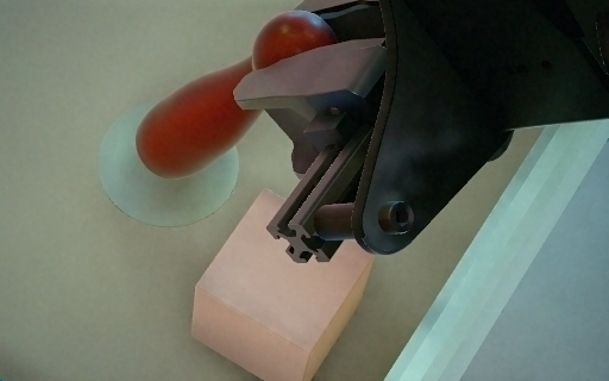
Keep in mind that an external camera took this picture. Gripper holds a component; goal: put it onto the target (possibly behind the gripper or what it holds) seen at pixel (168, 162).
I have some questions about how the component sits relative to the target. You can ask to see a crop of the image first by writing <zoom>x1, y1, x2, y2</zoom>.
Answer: <zoom>30, 20, 270, 260</zoom>
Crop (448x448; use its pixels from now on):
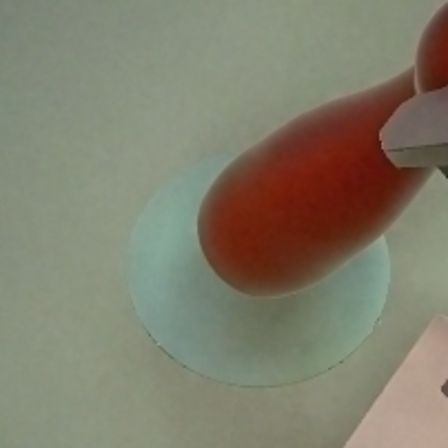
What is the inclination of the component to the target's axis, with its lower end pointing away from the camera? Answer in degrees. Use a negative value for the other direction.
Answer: 6
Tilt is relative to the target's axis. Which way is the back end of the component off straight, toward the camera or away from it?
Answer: Toward the camera, by 6°.
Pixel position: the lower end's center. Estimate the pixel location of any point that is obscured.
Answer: (255, 236)
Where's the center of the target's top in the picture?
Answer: (258, 265)
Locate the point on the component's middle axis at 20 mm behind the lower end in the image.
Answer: (326, 185)
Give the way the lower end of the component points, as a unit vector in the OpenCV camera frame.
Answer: [-0.49, 0.29, 0.82]
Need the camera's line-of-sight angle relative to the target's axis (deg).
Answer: 27
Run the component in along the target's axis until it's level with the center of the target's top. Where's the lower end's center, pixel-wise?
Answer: (254, 264)
